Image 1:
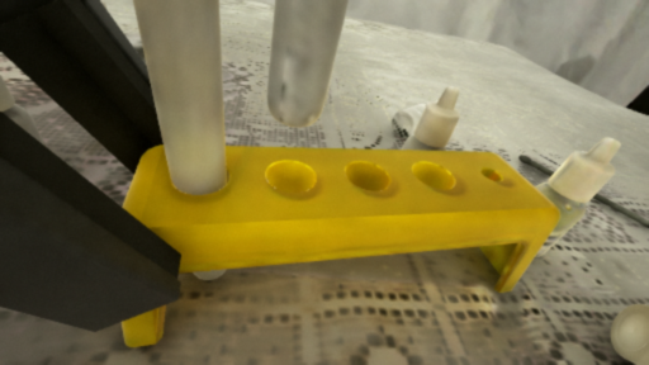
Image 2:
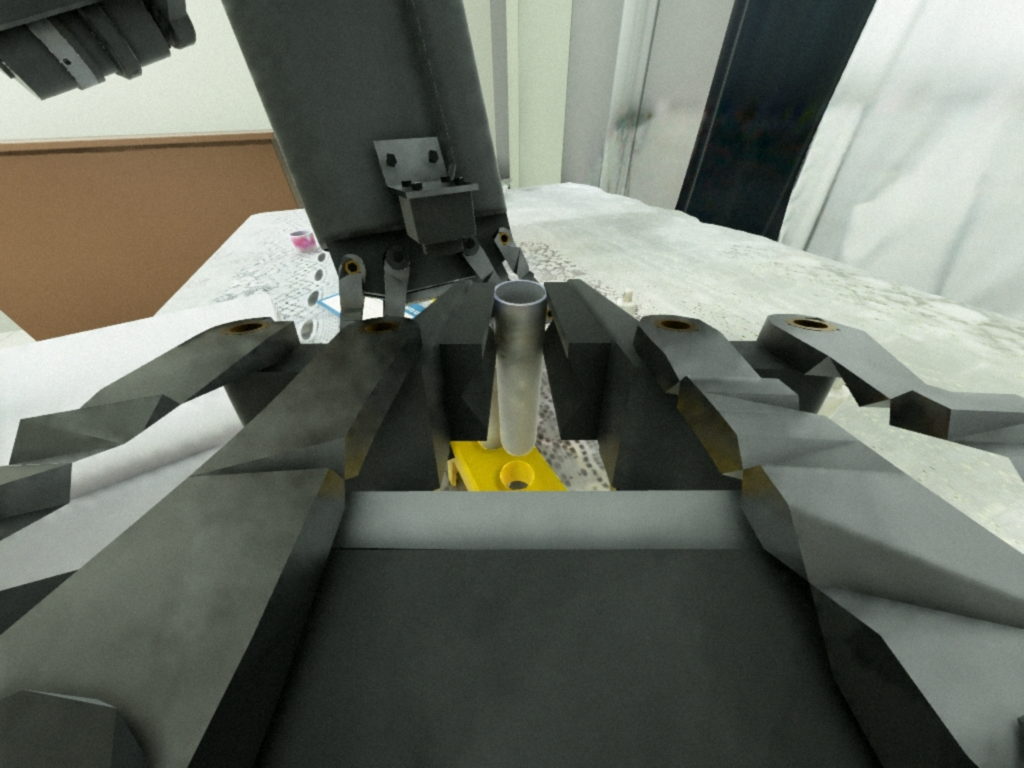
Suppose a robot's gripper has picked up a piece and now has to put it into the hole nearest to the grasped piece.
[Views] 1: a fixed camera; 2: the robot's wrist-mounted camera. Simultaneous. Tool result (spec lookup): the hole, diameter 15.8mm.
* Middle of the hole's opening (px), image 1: [291, 175]
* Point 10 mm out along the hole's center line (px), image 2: [517, 462]
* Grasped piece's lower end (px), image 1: [292, 118]
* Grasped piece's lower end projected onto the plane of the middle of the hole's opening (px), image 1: [286, 172]
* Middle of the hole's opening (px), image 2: [517, 474]
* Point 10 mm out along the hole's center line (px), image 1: [294, 149]
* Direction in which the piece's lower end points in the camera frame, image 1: [-0.21, 0.76, 0.61]
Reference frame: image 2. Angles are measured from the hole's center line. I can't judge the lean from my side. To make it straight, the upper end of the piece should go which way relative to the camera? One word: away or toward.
away
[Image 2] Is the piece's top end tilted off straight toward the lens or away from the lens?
Toward the lens, 2 degrees.
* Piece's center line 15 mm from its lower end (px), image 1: [301, 66]
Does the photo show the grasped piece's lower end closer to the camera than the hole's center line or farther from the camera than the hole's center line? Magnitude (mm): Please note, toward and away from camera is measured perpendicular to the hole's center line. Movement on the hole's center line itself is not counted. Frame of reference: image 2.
2.0 mm farther
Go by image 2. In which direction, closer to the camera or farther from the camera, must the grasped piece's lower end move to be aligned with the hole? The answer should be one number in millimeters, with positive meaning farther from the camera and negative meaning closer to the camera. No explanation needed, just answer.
-2.0
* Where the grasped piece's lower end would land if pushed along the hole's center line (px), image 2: [518, 471]
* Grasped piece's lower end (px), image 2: [518, 446]
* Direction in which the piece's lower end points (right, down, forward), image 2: [0.00, 0.74, 0.67]
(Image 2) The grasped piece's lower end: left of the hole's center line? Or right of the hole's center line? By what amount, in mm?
0.7 mm right
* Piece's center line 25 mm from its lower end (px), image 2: [518, 408]
